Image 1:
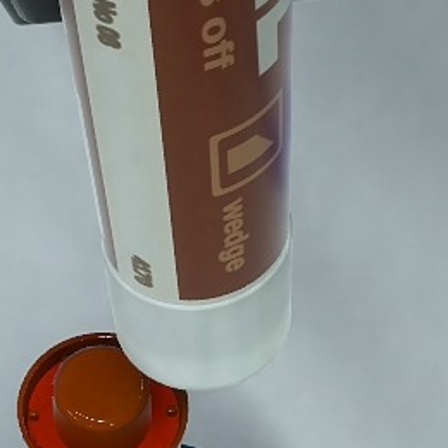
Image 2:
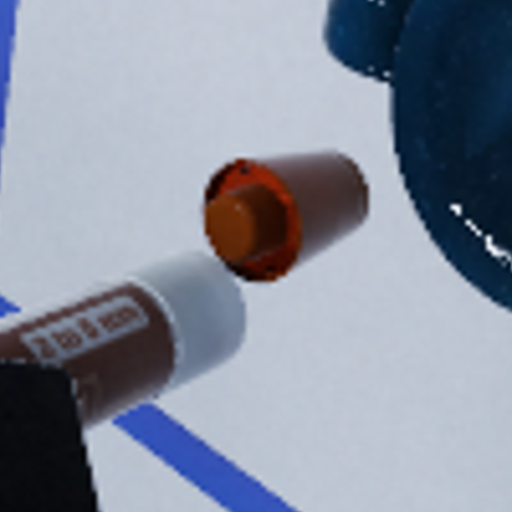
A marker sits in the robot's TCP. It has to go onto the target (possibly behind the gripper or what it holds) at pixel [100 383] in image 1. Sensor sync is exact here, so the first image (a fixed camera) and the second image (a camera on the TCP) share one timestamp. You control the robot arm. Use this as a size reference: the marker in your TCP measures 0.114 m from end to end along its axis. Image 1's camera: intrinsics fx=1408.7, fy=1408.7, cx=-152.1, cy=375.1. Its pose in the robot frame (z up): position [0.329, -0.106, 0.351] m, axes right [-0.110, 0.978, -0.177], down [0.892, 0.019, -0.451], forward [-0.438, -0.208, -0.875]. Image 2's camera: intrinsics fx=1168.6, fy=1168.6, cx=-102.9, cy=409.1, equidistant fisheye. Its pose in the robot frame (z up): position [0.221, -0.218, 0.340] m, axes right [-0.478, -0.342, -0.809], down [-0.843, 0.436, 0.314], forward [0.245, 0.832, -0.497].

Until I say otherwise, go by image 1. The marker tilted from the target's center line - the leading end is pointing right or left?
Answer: Right
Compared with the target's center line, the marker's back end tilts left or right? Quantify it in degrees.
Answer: Left, 5°
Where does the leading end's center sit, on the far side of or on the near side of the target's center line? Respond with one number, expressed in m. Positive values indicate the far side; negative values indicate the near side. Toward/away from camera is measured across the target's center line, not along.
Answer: +0.0064
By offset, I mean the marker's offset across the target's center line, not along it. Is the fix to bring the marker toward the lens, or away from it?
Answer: Toward the lens, 6.4 mm.
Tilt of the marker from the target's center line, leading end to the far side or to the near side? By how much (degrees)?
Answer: Near side, 2°
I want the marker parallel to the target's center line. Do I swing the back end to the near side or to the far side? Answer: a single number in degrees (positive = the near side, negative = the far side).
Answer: +2
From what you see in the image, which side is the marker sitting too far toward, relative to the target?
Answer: The right
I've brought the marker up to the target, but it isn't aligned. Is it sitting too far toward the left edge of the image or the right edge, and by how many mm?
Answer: The right edge, 10.4 mm
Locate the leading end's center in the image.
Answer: (201, 317)
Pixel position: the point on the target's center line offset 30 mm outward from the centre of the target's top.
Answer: (94, 233)
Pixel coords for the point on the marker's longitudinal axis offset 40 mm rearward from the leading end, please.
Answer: (180, 64)
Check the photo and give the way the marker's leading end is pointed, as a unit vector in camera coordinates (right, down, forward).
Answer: [0.25, 0.49, 0.84]
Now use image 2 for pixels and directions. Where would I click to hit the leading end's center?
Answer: (197, 309)
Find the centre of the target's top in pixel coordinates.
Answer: (226, 230)
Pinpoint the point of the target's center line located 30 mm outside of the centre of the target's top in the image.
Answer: (78, 281)
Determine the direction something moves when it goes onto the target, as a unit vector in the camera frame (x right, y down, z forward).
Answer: [0.81, -0.31, 0.50]
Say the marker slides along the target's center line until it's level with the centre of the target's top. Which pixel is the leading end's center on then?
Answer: (211, 303)
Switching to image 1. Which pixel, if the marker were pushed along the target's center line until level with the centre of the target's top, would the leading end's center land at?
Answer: (200, 332)
